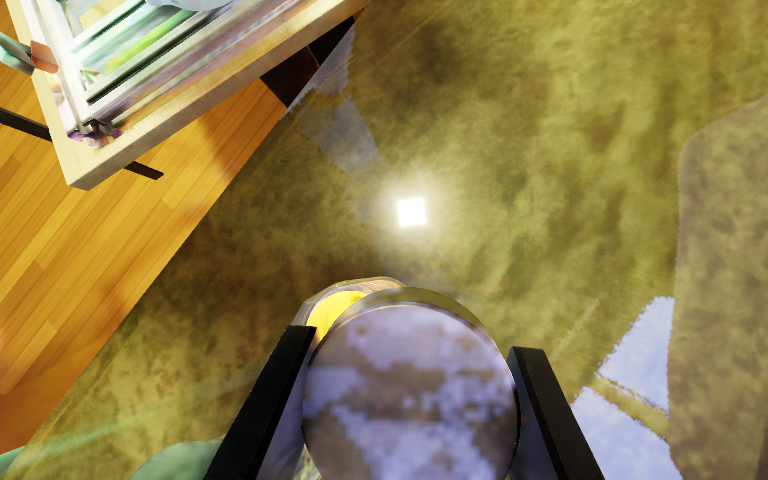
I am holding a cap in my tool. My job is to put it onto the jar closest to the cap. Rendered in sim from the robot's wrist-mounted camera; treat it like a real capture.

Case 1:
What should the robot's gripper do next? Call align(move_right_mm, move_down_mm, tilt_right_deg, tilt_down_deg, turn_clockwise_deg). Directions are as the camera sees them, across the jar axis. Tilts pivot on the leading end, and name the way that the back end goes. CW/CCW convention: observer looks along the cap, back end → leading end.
align(-25.1, -3.6, -4, -9, 0)
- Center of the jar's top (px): (341, 345)
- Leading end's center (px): (407, 383)
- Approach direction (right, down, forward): [0.19, 0.15, 0.97]
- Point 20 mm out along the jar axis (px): (318, 357)
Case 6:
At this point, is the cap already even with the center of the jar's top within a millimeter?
No
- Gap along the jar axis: 0.0271 m
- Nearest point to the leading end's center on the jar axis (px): (307, 363)
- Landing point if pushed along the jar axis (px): (417, 360)
